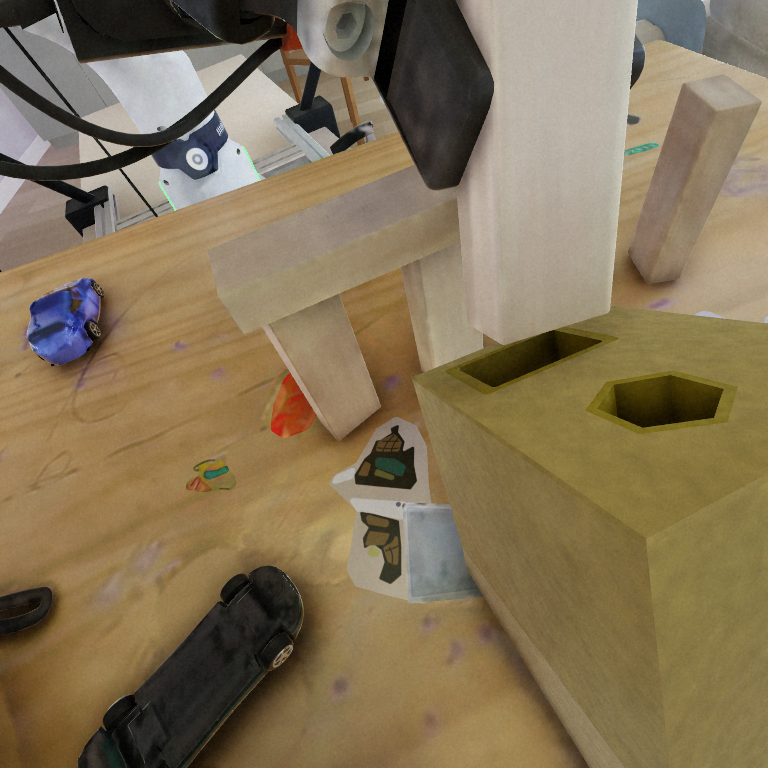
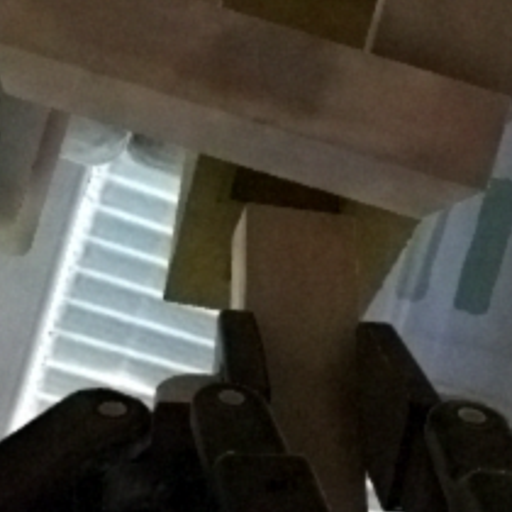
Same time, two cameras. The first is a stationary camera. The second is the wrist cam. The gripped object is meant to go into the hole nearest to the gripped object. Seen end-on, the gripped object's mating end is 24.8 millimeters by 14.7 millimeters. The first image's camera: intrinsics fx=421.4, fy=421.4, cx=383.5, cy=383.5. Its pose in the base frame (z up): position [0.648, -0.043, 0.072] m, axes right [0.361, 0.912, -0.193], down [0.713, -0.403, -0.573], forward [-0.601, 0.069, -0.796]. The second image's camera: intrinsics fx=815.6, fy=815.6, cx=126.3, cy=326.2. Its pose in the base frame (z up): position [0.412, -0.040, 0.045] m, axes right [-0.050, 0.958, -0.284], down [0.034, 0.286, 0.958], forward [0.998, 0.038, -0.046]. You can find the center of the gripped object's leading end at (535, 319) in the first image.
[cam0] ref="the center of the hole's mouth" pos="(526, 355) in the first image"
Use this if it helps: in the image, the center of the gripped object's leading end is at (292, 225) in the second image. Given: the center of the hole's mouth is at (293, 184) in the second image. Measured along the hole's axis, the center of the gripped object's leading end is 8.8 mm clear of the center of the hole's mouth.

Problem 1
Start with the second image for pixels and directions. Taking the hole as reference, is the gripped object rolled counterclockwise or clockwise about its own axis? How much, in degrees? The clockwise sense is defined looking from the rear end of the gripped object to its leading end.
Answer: 0.8 degrees clockwise

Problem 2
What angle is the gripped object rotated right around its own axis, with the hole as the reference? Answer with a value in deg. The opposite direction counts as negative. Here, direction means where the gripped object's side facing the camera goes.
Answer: 0.8

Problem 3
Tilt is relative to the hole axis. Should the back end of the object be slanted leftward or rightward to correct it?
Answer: It should be slanted leftward.

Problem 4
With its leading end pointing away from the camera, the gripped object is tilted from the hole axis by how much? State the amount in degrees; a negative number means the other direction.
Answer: -10.6

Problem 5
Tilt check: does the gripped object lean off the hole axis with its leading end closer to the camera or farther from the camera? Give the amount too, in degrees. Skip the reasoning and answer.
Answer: 10.6 degrees closer

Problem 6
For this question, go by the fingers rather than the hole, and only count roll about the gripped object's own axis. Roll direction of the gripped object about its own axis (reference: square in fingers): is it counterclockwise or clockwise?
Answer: Clockwise

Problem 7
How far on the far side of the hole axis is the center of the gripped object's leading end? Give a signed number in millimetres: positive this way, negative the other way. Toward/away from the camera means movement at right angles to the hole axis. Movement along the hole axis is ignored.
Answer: 4.4
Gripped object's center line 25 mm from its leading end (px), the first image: (536, 189)
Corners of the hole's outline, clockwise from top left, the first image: (456, 368), (552, 329), (604, 340), (493, 387)
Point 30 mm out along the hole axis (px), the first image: (499, 219)
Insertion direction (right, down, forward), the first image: [0.29, 0.89, 0.34]
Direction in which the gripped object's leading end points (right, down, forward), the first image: [0.17, 0.86, 0.48]
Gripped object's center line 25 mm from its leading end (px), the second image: (292, 323)
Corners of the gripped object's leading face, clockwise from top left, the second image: (246, 201), (356, 215), (334, 248), (232, 235)
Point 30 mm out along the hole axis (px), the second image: (289, 285)
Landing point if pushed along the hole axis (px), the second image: (293, 198)
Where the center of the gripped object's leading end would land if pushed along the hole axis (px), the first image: (542, 357)

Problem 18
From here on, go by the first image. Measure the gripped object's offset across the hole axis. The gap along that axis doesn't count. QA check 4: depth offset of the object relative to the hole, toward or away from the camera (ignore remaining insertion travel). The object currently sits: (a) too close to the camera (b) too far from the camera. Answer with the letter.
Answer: a

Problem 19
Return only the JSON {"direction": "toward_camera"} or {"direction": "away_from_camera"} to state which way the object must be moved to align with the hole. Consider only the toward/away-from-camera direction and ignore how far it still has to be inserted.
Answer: {"direction": "away_from_camera"}
